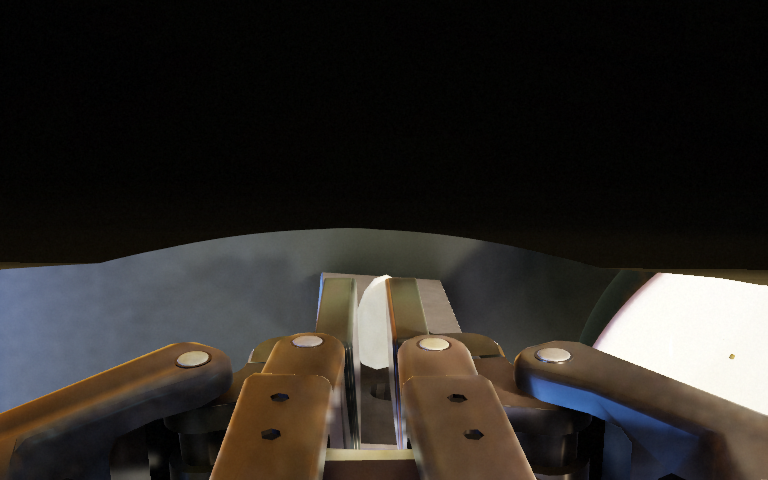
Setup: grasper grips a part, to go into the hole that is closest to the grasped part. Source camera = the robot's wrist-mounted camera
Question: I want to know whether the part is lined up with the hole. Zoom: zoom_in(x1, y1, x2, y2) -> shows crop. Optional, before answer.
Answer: zoom_in(250, 210, 490, 450)
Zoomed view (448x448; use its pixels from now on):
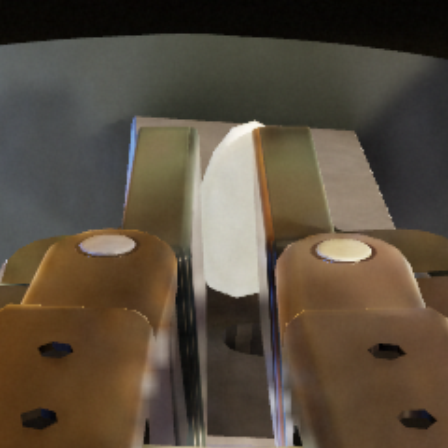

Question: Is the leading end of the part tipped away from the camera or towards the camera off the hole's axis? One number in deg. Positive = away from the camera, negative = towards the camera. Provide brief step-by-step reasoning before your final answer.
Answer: Leading end at (236, 296)
20 mm back along its center line: (253, 128)
If it were straight, that would be at (255, 135)
The difference has a component of 8.2 px away from the camera
At about 3.22 px/mm, that's 8.2 / 3.22 = 2.5 mm
Its tail end leans asin(2.5 / 20) = 7° that way, so its leading end points towards the camera
Answer: -7

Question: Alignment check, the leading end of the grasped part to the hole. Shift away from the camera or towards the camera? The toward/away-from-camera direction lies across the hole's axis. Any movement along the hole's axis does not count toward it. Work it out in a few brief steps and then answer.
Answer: Leading end at (236, 296), hole at (295, 341)
Gap along the axis ≈ 2.9 mm
Pushed straight in, it lands at (233, 318)
Its miss has a component of 14.3 px away from the camera
Scale that way ≈ 4.12 px/mm
Offset = 14.3 / 4.12 = 3.5 mm
Answer: towards

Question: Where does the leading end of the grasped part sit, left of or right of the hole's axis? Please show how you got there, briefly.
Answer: Leading end at (236, 296), hole at (295, 341)
Gap along the axis ≈ 2.9 mm
Pushed straight in, it lands at (233, 318)
Its miss has a component of 64.3 px left
Scale that way ≈ 8.75 px/mm
Offset = 64.3 / 8.75 = 7.3 mm
Answer: left

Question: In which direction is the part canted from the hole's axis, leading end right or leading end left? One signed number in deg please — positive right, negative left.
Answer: 1

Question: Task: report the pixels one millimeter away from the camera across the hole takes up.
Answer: 4.2

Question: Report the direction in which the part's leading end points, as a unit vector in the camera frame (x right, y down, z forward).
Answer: [-0.10, 0.98, 0.19]

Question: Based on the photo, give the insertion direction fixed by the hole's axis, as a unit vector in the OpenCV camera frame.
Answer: [-0.11, 0.94, 0.32]
